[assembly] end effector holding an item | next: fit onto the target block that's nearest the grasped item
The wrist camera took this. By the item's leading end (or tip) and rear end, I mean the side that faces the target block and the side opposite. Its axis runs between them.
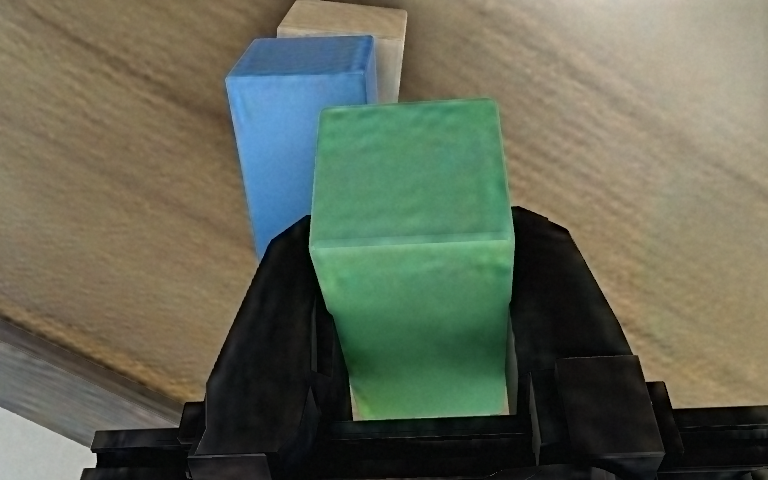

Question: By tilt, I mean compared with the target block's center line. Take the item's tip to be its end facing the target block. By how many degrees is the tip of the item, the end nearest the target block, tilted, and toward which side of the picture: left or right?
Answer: 7° to the left
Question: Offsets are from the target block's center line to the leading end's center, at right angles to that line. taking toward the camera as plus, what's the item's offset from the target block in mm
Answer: +11.4 mm
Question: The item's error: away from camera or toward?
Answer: Toward the camera.
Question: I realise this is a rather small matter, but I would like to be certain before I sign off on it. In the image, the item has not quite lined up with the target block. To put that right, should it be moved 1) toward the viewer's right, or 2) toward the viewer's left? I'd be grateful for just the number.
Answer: 2
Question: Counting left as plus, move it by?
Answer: 21.7 mm
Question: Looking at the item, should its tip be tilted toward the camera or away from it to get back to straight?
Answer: away
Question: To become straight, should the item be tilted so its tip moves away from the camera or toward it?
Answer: It should be tilted so its tip moves away from the camera.
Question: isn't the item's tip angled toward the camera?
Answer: yes
